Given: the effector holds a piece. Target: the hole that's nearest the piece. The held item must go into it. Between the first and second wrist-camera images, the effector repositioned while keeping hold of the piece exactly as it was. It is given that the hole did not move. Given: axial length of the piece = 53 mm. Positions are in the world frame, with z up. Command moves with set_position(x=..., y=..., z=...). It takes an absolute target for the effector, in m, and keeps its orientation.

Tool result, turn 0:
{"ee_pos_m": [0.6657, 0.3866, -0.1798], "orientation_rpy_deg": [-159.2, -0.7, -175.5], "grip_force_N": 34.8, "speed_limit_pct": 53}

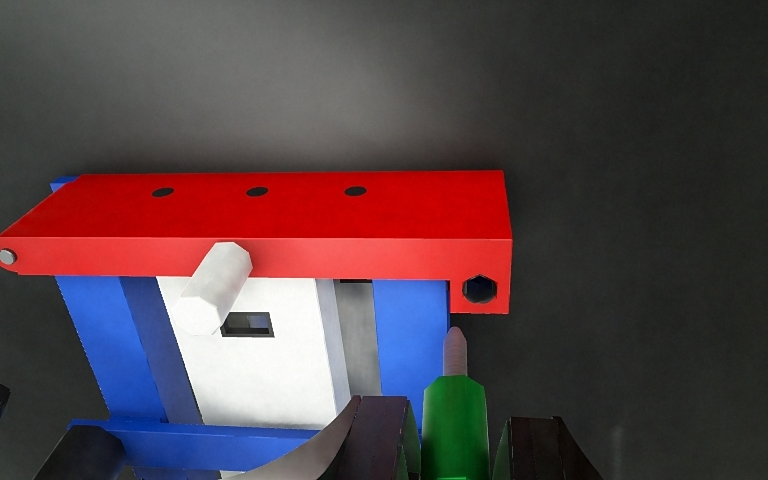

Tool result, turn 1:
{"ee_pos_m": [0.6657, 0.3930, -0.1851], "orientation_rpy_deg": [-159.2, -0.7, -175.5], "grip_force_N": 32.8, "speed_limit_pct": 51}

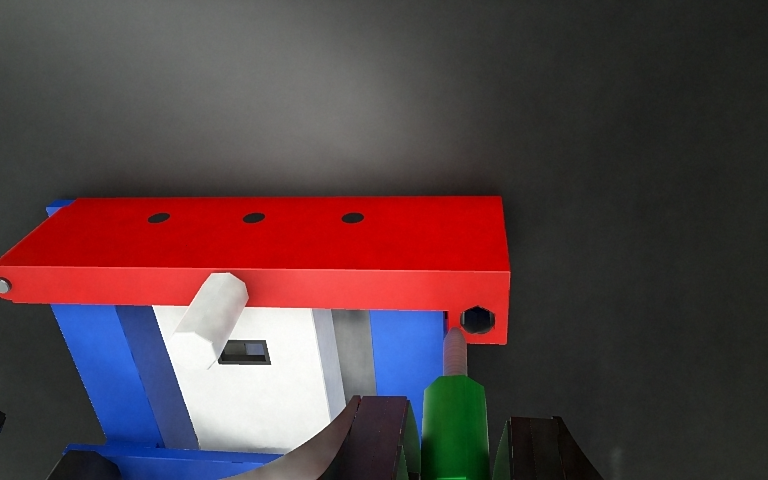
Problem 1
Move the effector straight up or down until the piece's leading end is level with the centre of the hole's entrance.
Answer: set_position(x=0.6657, y=0.3930, z=-0.1857)
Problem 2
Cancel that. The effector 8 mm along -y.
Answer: set_position(x=0.6657, y=0.3850, z=-0.1851)
